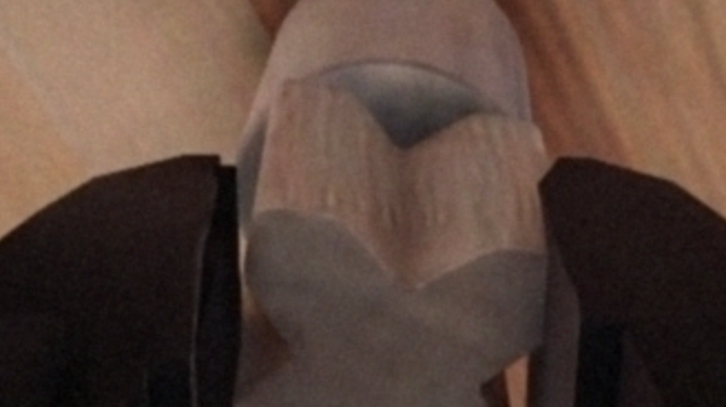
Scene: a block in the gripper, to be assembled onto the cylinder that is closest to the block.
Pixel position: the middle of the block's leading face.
[384, 222]
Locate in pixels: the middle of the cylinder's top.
[384, 202]
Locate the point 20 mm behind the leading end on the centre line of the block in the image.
[386, 342]
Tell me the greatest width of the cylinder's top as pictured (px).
309 px
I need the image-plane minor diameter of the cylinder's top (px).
270 px
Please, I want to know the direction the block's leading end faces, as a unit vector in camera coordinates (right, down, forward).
[-0.02, -0.47, 0.88]
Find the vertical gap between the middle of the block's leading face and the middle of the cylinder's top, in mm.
3.5 mm
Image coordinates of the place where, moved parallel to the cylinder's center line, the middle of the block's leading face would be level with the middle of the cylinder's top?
[386, 204]
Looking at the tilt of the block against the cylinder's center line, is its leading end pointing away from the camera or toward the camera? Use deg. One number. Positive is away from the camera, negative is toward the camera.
1
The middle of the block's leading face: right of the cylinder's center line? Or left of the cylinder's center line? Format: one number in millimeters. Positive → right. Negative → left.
0.2
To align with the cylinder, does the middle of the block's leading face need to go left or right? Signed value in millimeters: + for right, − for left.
-0.2
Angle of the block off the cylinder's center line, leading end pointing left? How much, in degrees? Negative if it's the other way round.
3
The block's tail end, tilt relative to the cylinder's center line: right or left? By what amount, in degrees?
Right, 3 deg
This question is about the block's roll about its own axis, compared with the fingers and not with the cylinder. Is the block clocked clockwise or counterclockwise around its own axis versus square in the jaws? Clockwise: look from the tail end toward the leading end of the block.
Clockwise
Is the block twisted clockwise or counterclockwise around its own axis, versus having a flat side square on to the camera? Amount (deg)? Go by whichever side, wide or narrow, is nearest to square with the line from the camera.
Clockwise, 12 deg
